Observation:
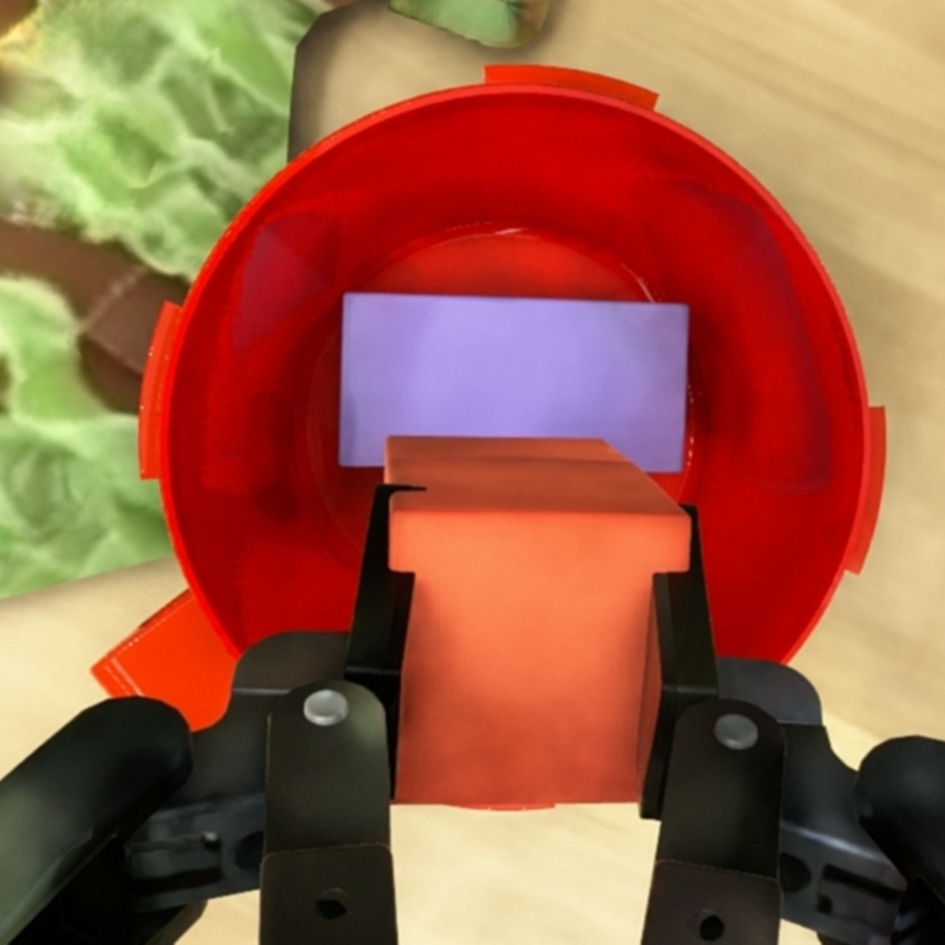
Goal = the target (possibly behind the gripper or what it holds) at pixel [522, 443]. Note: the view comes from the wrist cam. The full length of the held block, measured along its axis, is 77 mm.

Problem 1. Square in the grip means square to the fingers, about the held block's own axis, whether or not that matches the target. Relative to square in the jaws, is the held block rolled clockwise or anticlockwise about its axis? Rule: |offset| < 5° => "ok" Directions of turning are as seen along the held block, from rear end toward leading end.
ok
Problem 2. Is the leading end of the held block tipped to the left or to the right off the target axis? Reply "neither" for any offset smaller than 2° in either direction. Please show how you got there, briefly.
Leading end at (492, 542)
50 mm back along its center line: (516, 610)
If it were straight, that would be at (509, 585)
The difference has a component of 6.7 px to the right
At about 7.3 px/mm, that's 6.7 / 7.3 = 0.9 mm
Its rear end leans asin(0.9 / 50) = 1° that way, so its leading end points to the left
=> neither
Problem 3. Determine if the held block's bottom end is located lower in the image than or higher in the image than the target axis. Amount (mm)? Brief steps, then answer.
Leading end at (492, 542), target at (522, 443)
Gap along the axis ≈ 36.1 mm
Pushed straight in, it lands at (484, 520)
Its miss has a component of 77.4 px toward the bottom of the picture
Scale that way ≈ 5.21 px/mm
Offset = 77.4 / 5.21 = 14.9 mm
=> 14.9 mm lower
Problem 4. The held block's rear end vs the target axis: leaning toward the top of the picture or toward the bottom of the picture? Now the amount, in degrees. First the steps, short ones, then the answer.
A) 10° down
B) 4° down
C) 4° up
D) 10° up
Leading end at (492, 542)
50 mm back along its center line: (516, 610)
If it were straight, that would be at (509, 585)
The difference has a component of 25.8 px toward the bottom of the picture
At about 7.27 px/mm, that's 25.8 / 7.27 = 3.5 mm
Its rear end leans asin(3.5 / 50) = 4° that way, so its leading end points toward the top of the picture
=> B
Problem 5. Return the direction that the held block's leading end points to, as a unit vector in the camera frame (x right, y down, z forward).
[-0.11, -0.11, 0.99]
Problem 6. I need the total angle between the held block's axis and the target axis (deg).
4
